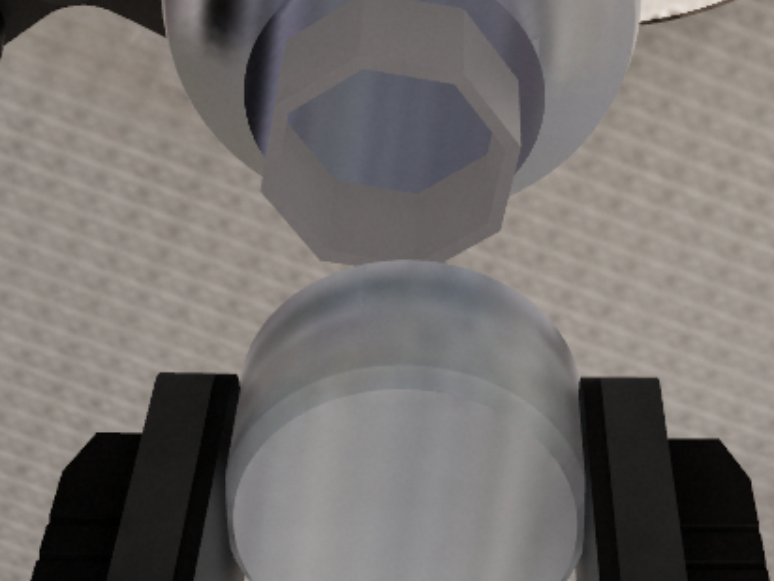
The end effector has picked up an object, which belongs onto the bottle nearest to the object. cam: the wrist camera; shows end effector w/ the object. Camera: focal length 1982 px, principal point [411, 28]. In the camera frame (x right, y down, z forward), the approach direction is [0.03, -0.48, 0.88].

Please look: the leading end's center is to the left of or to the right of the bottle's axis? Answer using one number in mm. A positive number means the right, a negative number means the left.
+3.5

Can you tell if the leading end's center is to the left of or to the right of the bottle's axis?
Right

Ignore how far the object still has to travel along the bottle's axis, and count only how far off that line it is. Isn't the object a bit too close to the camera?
No

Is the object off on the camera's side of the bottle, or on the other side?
the other side

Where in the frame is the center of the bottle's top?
[388, 169]

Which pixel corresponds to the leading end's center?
[410, 402]

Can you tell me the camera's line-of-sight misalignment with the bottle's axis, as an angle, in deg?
33°

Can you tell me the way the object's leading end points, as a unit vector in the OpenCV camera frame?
[0.03, -0.47, 0.88]

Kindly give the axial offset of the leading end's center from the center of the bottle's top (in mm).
20.8 mm

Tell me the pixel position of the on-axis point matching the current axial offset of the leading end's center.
[378, 296]

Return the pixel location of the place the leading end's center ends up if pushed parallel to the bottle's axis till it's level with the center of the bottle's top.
[417, 268]
